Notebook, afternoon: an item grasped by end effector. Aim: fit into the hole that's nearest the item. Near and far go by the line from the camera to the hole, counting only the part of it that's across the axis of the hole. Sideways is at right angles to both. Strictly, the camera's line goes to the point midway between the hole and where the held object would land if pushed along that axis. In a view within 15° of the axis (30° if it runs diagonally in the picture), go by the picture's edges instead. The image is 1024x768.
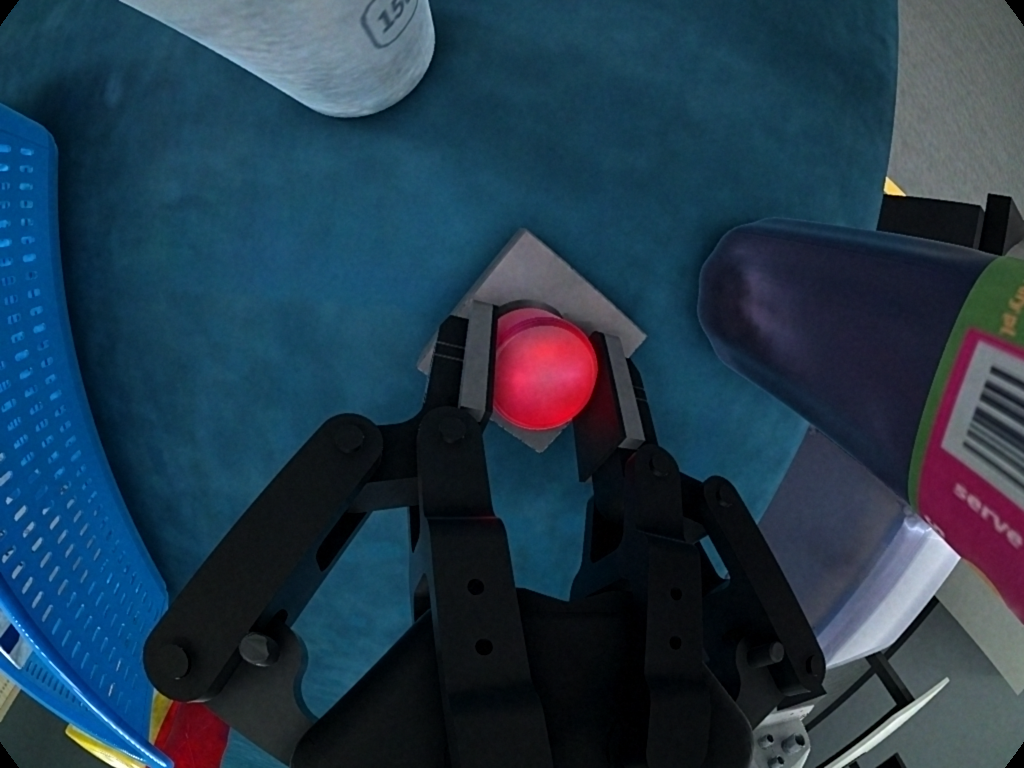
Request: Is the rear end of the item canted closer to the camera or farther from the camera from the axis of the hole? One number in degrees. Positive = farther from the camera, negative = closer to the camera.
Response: -3

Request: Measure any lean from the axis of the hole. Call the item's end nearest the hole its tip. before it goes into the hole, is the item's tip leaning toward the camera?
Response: no

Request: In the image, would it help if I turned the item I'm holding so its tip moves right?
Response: Yes

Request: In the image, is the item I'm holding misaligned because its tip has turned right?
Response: No

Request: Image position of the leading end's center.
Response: (528, 358)

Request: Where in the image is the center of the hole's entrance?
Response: (524, 349)

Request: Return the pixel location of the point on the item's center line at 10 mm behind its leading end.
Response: (536, 367)

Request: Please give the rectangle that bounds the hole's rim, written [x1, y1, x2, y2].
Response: [474, 299, 574, 395]

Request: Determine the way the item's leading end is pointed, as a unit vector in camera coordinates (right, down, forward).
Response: [-0.17, -0.29, 0.94]

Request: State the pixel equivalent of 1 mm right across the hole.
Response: 3.2

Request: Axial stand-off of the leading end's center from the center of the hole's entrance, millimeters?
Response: 9.6 mm

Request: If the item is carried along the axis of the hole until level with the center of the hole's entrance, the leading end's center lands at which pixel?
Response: (524, 349)

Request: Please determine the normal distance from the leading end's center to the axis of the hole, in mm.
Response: 0.1
